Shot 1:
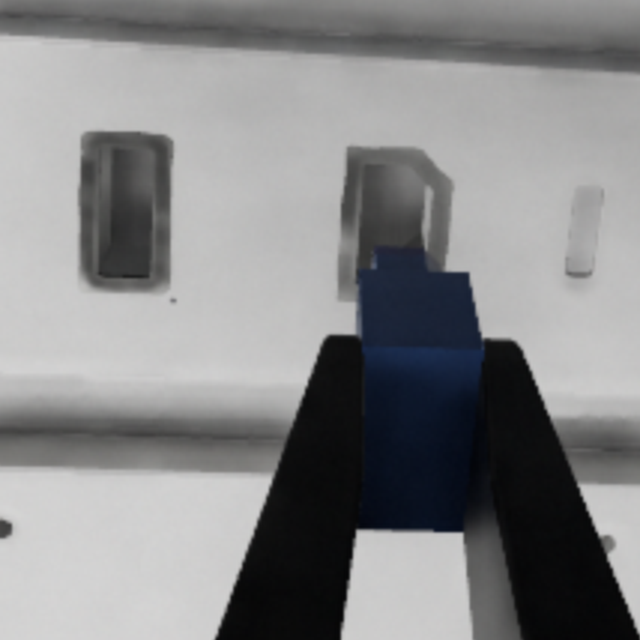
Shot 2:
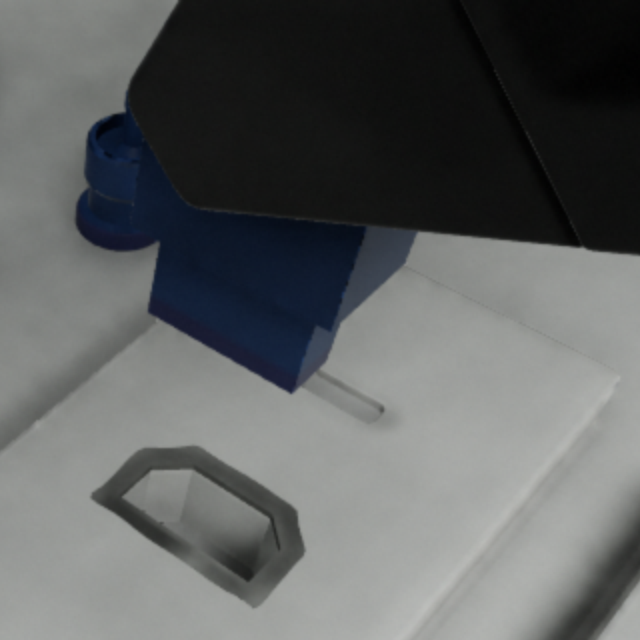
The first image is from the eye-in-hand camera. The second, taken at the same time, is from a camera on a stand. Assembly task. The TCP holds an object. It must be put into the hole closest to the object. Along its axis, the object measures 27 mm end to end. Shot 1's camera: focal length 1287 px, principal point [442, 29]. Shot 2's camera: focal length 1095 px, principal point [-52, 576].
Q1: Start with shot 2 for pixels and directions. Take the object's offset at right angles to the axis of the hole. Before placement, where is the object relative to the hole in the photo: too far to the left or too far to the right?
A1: It's too far to the left.
